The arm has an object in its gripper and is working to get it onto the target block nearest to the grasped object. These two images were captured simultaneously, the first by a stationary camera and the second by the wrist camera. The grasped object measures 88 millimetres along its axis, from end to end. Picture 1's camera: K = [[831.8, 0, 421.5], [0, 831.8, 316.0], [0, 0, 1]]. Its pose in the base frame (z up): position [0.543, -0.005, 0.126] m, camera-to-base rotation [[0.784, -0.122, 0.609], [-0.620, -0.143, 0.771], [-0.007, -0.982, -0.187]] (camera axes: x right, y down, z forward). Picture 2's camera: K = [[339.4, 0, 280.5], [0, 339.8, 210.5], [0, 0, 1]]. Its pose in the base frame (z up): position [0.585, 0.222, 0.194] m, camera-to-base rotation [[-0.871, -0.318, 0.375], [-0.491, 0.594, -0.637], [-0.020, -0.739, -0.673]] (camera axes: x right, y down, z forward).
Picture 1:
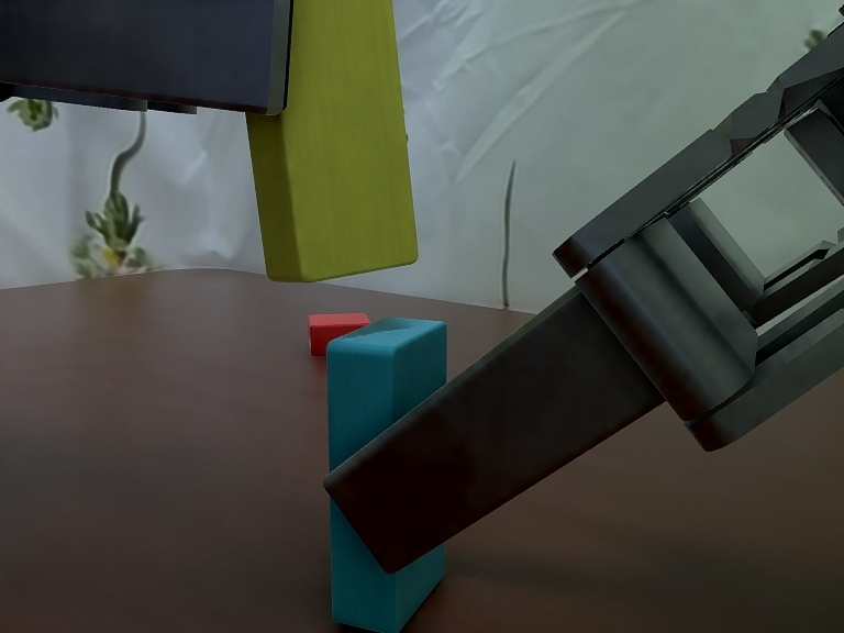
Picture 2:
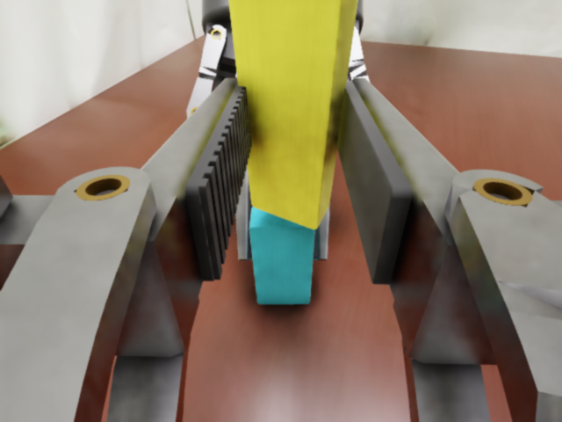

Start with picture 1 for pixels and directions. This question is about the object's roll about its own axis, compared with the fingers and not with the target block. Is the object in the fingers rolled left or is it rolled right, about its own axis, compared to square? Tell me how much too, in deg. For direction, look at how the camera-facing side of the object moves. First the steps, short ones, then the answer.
Across its bottom, its midline runs from (284, 284) to (400, 263)
Square in the fingers, that would run from (308, 283) to (377, 263)
So it's rolled about 25° left
So: 25° left

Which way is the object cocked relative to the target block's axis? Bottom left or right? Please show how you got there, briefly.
Bottom at (345, 272)
50 mm back along its center line: (314, 11)
If it were straight, that would be at (339, 8)
The difference has a component of 25.0 px left
At about 5.33 px/mm, that's 25.0 / 5.33 = 4.7 mm
Its upper end leans asin(4.7 / 50) = 5° that way, so its bottom points right
So: right

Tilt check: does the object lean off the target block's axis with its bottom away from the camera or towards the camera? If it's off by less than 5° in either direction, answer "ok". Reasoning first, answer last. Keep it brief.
If it were straight, the object would be seen about 82° from end-on
It's seen about 85° from end-on
Its upper end leans 85 - 82 = 3° away from the camera, so its bottom points towards the camera
So: ok

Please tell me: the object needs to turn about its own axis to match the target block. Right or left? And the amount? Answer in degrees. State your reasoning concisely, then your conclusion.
Across its bottom, its midline runs from (284, 284) to (400, 263)
Matched to the target block, that would run from (309, 283) to (376, 263)
So it's rolled about 27° left
So: 27° right
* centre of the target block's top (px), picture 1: (390, 330)
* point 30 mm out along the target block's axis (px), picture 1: (388, 179)
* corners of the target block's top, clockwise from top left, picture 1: (324, 341), (386, 315), (448, 319), (394, 347)
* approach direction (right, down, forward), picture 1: [0.01, 0.98, 0.19]
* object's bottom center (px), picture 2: (290, 207)
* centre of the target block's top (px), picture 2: (281, 215)
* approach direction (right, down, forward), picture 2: [0.02, 0.74, 0.67]
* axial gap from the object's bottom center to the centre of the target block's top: 11.7 mm
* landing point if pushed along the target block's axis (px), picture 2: (290, 228)
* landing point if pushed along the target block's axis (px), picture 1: (346, 330)

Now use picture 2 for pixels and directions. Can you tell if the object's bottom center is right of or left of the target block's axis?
right

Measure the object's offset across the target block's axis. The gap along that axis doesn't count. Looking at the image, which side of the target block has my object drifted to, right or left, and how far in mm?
Right, 3.5 mm

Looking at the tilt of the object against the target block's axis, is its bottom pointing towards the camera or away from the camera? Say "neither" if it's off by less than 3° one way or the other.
away

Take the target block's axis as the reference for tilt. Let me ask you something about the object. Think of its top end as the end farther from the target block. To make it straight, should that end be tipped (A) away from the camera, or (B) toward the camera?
A
